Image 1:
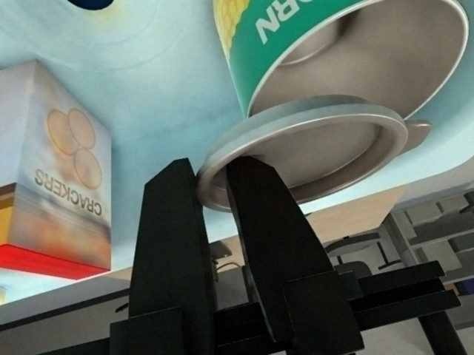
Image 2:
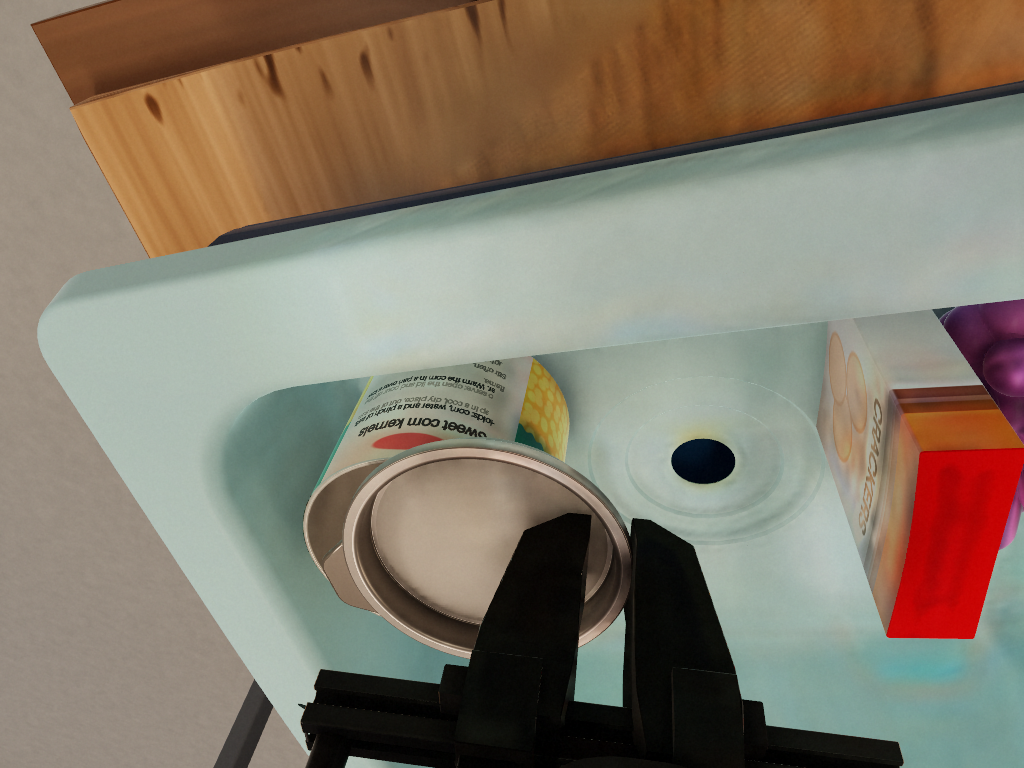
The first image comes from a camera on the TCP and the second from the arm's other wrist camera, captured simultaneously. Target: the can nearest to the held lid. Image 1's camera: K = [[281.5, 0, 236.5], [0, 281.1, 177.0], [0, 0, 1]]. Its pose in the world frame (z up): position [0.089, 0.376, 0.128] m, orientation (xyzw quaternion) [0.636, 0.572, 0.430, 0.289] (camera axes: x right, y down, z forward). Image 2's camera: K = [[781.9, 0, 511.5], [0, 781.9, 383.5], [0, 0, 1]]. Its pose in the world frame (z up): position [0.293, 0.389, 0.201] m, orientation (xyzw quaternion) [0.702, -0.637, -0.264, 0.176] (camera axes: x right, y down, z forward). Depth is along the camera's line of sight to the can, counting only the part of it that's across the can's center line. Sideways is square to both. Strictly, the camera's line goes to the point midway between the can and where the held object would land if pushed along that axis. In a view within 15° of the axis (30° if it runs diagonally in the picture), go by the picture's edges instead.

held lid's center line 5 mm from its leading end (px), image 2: (487, 552)
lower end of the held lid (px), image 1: (289, 153)
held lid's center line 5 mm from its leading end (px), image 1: (294, 167)
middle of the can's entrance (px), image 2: (424, 553)
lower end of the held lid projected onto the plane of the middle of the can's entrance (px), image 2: (494, 521)
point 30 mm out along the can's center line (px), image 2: (390, 662)
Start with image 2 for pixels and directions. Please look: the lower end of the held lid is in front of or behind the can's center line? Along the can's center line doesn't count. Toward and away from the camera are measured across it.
in front
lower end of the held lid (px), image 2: (491, 536)
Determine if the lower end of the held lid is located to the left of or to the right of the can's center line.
right
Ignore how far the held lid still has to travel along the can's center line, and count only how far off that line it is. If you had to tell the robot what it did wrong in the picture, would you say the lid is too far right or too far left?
I'd say it's too far right.
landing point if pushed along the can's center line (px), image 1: (285, 141)
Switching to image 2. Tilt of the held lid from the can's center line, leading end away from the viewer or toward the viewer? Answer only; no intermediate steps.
away
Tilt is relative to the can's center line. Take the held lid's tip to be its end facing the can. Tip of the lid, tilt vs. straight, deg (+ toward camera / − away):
-5°
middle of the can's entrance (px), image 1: (349, 101)
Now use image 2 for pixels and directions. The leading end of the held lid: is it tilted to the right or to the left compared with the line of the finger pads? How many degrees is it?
0 degrees
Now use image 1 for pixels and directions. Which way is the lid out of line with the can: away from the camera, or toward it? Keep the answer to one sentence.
It is out of line away from the camera.
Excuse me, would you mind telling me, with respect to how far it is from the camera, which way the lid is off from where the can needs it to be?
Too far from the camera
